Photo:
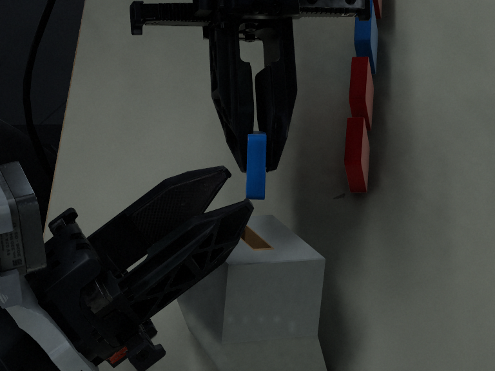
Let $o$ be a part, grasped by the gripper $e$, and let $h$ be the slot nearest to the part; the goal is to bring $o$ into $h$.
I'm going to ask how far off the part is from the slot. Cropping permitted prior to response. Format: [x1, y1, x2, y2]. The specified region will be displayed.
[140, 150, 330, 340]
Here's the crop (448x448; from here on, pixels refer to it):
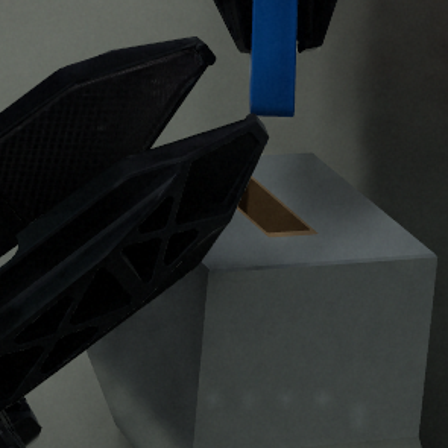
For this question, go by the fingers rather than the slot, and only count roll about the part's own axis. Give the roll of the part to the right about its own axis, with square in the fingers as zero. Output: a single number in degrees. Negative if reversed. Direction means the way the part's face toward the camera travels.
-14.1
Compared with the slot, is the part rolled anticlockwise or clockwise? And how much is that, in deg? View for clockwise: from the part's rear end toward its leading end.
23.2 degrees clockwise
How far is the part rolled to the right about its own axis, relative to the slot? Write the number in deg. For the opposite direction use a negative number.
-23.2
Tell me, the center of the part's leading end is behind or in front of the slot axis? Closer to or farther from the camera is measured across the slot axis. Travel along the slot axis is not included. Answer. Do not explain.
in front
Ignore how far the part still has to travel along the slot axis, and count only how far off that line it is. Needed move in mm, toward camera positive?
-2 mm
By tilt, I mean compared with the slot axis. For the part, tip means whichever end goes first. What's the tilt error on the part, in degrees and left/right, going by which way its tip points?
3.5° right
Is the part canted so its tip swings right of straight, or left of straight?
Right
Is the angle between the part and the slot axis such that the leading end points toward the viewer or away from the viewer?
toward
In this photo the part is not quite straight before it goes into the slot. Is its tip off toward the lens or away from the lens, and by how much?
Toward the lens, 12.0°
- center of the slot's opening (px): (258, 204)
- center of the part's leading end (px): (271, 109)
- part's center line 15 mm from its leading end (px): (273, 39)
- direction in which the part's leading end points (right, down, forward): [-0.03, 0.99, 0.11]
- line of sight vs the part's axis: 83.6 degrees
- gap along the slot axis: 23 mm
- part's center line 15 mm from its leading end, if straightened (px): (277, 42)
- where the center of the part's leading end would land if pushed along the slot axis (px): (262, 208)
